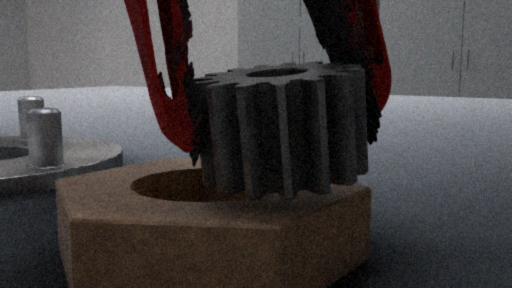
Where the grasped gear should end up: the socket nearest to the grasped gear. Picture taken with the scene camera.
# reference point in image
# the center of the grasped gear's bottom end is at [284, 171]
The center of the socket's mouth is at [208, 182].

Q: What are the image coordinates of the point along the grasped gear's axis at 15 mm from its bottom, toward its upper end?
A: [280, 114]
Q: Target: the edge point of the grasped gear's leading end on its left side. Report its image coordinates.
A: [202, 179]
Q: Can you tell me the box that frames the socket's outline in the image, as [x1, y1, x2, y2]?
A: [130, 168, 284, 202]
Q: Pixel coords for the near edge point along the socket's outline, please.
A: [202, 202]
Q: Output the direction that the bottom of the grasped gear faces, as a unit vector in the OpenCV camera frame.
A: [0.09, 0.97, 0.25]
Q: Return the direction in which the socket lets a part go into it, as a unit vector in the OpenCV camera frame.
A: [0.00, 0.99, 0.15]
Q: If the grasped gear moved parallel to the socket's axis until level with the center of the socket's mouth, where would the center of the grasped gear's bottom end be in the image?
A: [284, 192]
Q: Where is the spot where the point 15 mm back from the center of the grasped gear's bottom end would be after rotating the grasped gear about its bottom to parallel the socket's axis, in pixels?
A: [285, 113]
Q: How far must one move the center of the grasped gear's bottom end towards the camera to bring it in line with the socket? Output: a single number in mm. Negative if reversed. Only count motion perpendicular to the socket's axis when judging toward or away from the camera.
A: -12
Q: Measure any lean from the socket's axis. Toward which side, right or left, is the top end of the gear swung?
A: left
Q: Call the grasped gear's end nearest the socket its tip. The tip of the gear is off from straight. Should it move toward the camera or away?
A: toward
